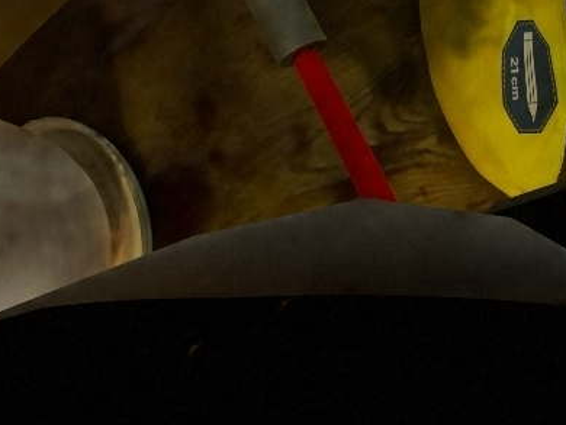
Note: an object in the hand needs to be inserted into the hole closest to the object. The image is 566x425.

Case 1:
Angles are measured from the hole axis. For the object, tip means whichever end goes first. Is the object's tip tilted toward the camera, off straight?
No.

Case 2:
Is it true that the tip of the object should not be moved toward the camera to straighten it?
No

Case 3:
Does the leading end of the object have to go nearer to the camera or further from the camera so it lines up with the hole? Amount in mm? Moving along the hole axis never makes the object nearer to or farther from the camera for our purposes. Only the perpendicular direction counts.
Unclear from this view: probably between 2.0 mm further and 12.0 mm further. I'd look again from closer, or from another side.

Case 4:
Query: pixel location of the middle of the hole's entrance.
[303, 54]

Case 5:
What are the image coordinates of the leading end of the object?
[304, 56]

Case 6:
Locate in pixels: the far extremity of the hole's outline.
[305, 57]

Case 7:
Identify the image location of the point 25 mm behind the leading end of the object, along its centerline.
[326, 98]

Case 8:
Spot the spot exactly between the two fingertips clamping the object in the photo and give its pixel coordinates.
[415, 268]

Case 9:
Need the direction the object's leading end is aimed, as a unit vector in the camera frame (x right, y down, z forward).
[-0.42, -0.84, 0.34]

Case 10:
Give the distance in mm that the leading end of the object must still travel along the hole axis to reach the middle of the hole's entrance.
2.4 mm

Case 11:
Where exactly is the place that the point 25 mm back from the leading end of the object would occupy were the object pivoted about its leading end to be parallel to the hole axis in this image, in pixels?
[330, 104]

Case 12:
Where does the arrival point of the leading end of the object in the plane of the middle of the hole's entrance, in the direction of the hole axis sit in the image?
[302, 51]

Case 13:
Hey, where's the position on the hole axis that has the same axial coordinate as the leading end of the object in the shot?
[305, 58]

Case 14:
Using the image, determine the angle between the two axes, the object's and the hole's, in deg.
21
